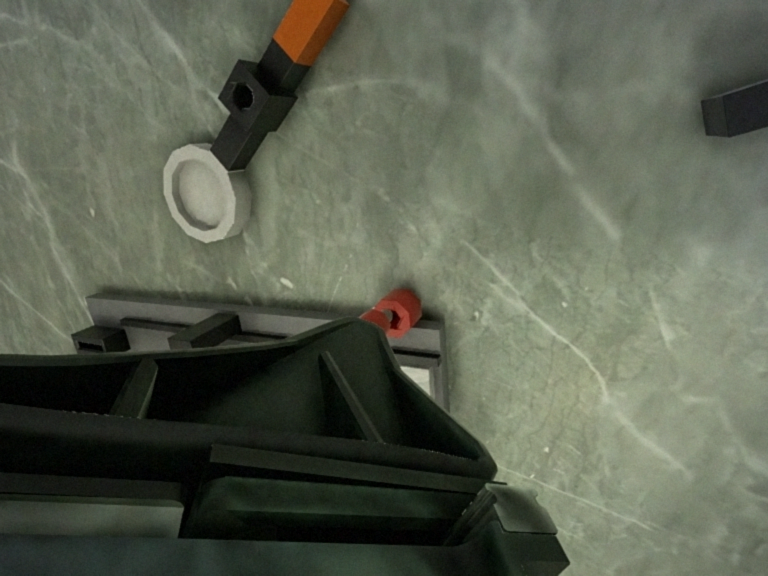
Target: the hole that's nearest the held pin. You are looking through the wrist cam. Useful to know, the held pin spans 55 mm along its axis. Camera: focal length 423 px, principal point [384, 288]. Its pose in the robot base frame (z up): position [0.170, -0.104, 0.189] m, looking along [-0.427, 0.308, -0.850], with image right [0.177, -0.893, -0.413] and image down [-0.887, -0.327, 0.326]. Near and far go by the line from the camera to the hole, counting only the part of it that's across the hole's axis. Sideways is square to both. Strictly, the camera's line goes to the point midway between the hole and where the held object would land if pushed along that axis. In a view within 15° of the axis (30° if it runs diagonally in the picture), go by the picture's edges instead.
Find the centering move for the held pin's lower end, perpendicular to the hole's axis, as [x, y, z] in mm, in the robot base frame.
[-5.2, 0.2, 0.0]
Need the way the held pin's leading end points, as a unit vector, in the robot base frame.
[-0.08, 0.01, -1.00]
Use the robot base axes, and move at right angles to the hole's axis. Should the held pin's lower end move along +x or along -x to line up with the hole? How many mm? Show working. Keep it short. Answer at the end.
Move down in the image ≈ 2.4 mm, along [-0.49, -0.87, 0.00]
Move farther from the camera ≈ 4.6 mm, along [-0.87, 0.49, 0.00]
x: 2.4 × -0.49 + 4.6 × -0.87 = -5.2 mm
Final answer: 5.2 mm -x
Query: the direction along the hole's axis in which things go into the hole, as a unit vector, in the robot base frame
[0.00, 0.00, -1.00]
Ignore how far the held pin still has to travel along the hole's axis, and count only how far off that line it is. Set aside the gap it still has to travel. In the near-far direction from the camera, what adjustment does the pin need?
Move it farther from the camera.
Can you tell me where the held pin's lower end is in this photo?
[388, 313]
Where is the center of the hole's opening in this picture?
[390, 319]
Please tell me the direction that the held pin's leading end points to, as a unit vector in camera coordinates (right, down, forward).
[0.39, -0.26, 0.88]
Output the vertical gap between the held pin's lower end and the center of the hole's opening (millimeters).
5.3
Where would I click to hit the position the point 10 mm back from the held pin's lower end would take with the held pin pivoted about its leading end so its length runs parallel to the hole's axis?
[378, 323]
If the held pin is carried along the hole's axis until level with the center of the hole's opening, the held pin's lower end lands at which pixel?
[393, 309]
